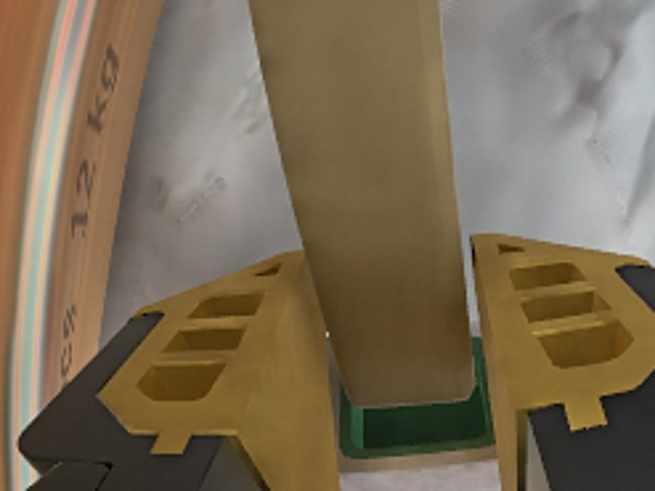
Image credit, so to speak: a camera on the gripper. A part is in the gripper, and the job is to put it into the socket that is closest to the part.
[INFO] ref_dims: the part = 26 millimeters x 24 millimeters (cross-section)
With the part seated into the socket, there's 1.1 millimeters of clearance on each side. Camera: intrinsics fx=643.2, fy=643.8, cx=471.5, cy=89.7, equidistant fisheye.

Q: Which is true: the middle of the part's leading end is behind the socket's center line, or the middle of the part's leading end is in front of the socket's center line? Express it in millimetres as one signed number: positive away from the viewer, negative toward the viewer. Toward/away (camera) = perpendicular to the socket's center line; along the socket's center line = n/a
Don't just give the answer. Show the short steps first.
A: Leading end at (411,366), socket at (417,394)
Gap along the axis ≈ 5.1 mm
Pushed straight in, it lands at (414,381)
Its miss has a component of 13.9 px away from the viewer
Scale that way ≈ 3.56 px/mm
Offset = 13.9 / 3.56 = 3.9 mm
Final answer: 3.9

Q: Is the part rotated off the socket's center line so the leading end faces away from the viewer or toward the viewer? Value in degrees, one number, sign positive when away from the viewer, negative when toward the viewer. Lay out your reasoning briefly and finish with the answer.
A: If it were straight, the part would be seen about 40° from end-on
It's seen about 41° from end-on
Its back end leans 41 - 40 = 1° away from the viewer, so its leading end points toward the viewer
Final answer: -1

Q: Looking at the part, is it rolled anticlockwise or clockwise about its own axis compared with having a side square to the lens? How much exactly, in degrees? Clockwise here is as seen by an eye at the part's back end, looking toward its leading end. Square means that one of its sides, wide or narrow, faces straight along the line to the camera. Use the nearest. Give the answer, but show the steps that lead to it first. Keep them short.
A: Across its leading end, its midline runs from (354,370) to (469,361)
Square to the camera, that would run from (354,376) to (468,355)
So it's rolled about 7° clockwise
Final answer: clockwise, 7°
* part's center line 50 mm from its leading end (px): (376,169)
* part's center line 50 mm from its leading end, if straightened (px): (376,173)
